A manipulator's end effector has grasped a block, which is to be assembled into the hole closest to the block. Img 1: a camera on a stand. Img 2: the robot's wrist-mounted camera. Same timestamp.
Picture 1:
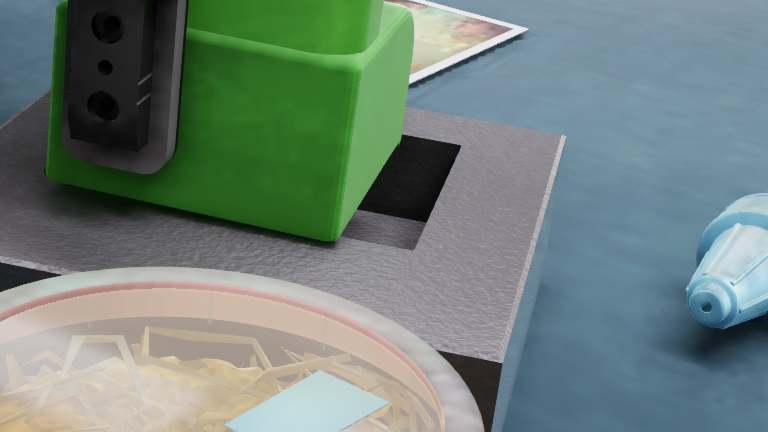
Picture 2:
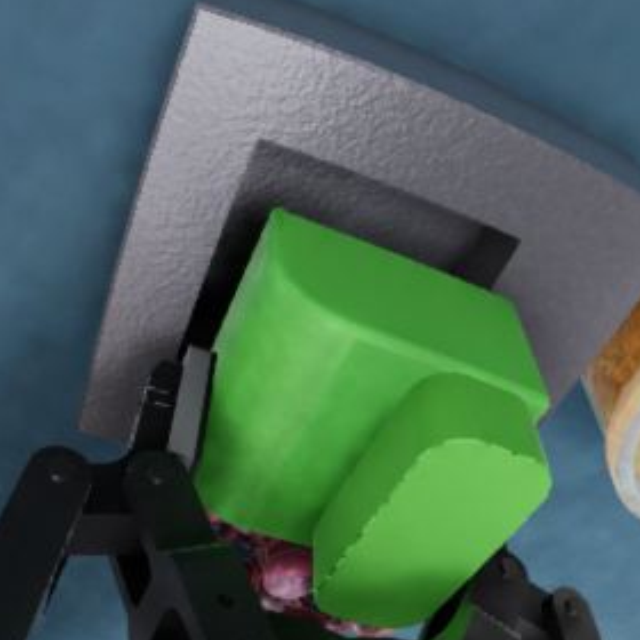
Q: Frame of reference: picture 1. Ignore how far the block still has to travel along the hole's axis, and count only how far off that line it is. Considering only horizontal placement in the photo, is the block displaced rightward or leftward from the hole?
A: It's displaced leftward.
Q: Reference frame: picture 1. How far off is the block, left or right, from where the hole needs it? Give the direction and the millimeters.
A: 14.7 mm left
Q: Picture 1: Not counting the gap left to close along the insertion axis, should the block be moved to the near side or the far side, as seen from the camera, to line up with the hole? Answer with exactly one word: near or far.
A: far
